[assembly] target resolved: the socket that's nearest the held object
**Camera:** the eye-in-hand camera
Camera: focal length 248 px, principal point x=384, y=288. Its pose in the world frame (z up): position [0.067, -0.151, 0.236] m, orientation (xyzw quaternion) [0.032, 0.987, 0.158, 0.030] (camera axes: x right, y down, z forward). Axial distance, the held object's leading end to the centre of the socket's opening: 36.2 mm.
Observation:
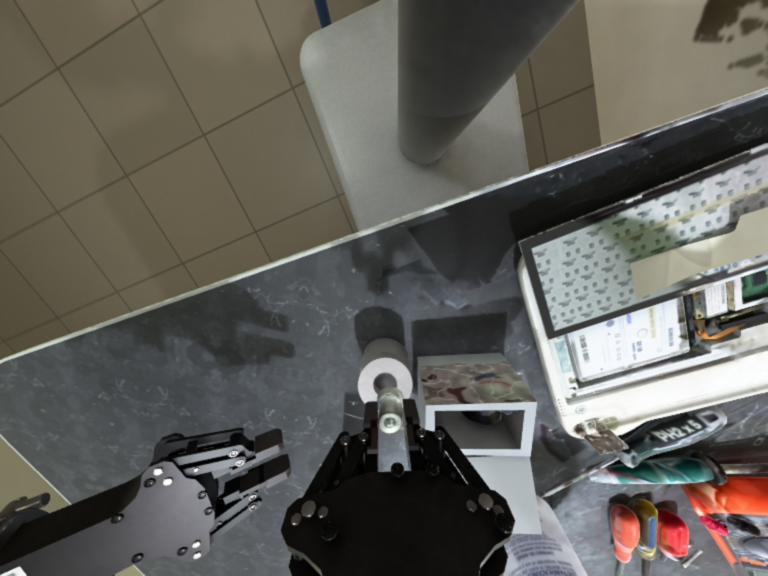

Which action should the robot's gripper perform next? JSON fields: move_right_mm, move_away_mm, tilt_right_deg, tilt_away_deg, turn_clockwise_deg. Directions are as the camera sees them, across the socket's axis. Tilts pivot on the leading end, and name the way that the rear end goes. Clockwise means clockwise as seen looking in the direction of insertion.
{"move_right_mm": -2.6, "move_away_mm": 2.8, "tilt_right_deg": 2, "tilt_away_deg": -13, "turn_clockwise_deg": 0}
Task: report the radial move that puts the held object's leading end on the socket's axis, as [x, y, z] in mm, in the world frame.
[2.3, 2.8, 1.2]
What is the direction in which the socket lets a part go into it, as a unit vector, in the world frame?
[0.11, 0.33, -0.94]
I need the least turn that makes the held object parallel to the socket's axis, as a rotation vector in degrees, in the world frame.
[13, -1, 1]
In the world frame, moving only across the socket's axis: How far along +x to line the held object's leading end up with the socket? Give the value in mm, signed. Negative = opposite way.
2.3
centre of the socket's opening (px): x=385, y=385
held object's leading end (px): x=390, y=398
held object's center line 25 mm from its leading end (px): x=393, y=423
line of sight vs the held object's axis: 36°
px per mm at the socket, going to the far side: 1.1
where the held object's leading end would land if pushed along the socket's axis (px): x=387, y=381
